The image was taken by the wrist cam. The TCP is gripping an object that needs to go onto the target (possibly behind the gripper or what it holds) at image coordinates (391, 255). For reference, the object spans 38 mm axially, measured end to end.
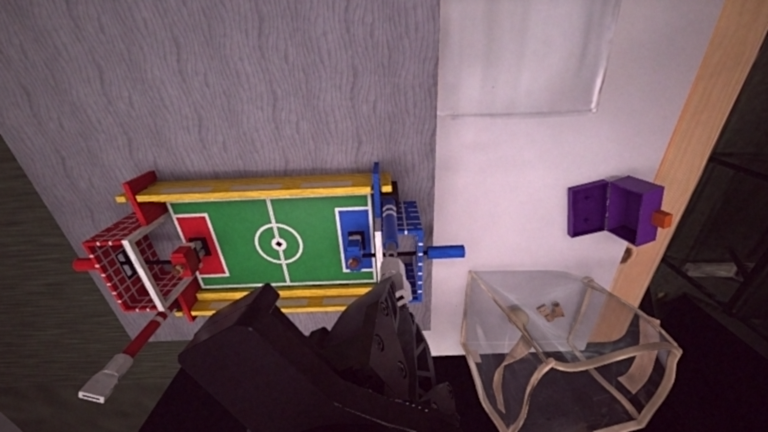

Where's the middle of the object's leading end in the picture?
x=391, y=267
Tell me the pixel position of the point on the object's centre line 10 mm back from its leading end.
x=392, y=275
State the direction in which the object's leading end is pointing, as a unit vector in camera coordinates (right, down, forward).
[0.00, -0.36, 0.93]
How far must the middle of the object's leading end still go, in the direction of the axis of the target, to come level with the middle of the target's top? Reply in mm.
17.3 mm
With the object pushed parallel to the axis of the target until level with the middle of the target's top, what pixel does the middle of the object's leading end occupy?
x=391, y=253
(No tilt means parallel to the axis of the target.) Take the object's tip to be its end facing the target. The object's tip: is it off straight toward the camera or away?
Away, by 7°.
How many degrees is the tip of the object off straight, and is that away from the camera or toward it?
7°, away from the camera
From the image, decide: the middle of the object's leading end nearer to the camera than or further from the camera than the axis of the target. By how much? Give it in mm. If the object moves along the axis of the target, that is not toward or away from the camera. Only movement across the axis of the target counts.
2.2 mm nearer
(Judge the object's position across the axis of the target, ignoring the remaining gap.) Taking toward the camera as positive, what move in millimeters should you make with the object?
-2.2 mm
